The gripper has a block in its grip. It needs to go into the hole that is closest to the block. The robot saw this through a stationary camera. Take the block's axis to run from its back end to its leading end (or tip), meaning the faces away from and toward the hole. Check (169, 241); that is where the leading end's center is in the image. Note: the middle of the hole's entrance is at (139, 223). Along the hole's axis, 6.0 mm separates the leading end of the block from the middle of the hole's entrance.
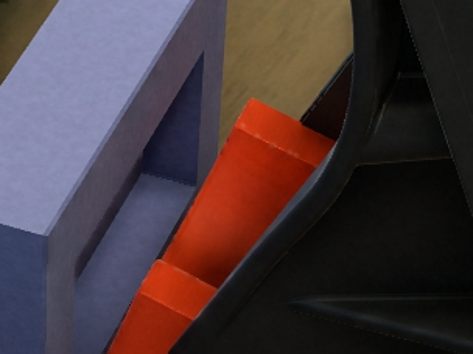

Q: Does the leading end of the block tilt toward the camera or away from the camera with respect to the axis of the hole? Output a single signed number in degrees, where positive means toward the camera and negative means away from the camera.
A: 11
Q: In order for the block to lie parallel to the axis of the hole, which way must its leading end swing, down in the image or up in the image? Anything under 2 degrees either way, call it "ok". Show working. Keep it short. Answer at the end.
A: Leading end at (169, 241)
10 mm back along its center line: (218, 267)
If it were straight, that would be at (222, 255)
The difference has a component of 12.4 px down in the image
At about 5.57 px/mm, that's 12.4 / 5.57 = 2.2 mm
Its back end leans asin(2.2 / 10) = 13° that way, so its leading end points up in the image
Answer: down
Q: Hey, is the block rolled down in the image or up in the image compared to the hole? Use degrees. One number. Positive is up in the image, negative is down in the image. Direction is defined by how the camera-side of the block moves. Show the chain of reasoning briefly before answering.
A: Across its leading end, its midline runs from (144, 292) to (195, 188)
Matched to the hole, that would run from (145, 291) to (195, 189)
So it's rolled about 1° up in the image
Answer: 1
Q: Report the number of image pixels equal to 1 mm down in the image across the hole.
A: 5.5
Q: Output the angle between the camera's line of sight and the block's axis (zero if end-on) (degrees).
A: 88
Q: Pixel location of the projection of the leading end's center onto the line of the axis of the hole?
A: (170, 231)
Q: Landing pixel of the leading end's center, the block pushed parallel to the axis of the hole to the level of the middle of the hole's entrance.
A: (138, 232)
